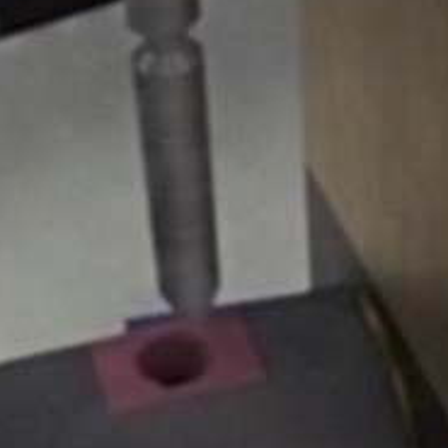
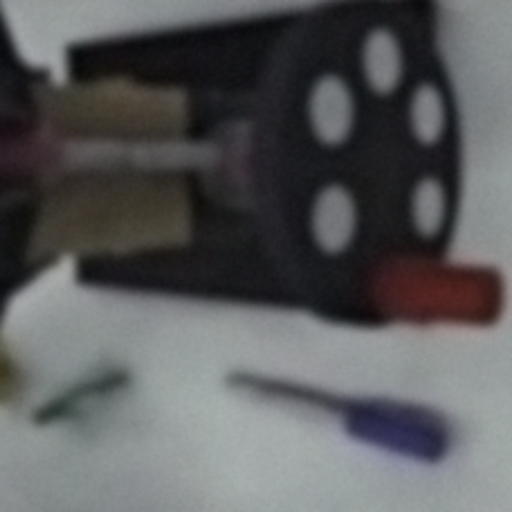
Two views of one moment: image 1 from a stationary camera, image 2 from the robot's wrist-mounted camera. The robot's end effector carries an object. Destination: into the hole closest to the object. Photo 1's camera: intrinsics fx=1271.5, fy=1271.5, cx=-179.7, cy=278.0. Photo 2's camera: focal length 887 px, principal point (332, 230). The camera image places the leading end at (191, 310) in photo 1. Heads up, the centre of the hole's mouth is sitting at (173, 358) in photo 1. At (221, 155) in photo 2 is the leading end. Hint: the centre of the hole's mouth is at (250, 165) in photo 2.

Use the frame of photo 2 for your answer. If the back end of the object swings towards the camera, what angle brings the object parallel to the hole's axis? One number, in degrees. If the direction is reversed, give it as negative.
1

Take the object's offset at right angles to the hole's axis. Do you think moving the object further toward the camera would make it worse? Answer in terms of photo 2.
No

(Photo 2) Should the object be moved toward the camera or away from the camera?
toward the camera
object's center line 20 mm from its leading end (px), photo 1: (176, 152)
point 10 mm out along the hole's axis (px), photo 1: (163, 290)
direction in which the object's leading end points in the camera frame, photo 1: [0.25, 0.73, 0.64]
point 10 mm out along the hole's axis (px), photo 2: (225, 166)
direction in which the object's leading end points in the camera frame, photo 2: [0.62, -0.07, 0.78]
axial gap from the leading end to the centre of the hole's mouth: 9.4 mm
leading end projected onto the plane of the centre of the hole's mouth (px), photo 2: (244, 155)
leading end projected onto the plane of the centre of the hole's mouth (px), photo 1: (199, 374)
